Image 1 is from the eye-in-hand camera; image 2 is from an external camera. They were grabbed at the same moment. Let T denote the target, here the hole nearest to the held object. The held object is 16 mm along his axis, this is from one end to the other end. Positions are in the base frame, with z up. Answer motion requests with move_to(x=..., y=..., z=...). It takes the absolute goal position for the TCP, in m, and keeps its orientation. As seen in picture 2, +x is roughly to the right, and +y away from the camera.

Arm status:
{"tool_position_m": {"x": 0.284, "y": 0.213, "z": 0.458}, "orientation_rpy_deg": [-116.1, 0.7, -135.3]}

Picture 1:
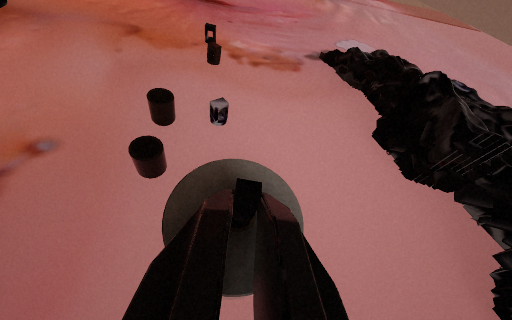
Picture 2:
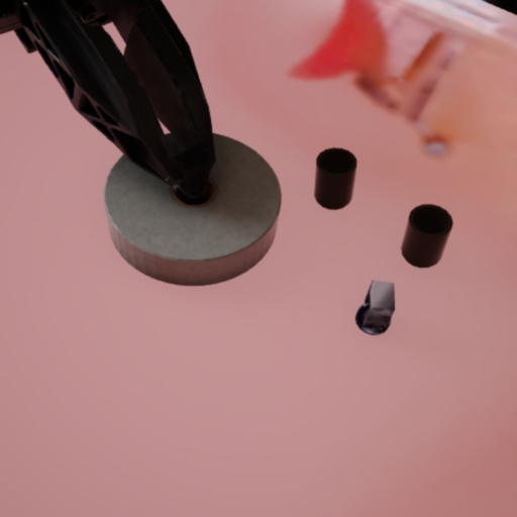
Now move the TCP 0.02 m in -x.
move_to(x=0.264, y=0.213, z=0.458)
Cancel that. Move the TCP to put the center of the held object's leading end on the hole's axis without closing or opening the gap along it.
move_to(x=0.285, y=0.214, z=0.458)
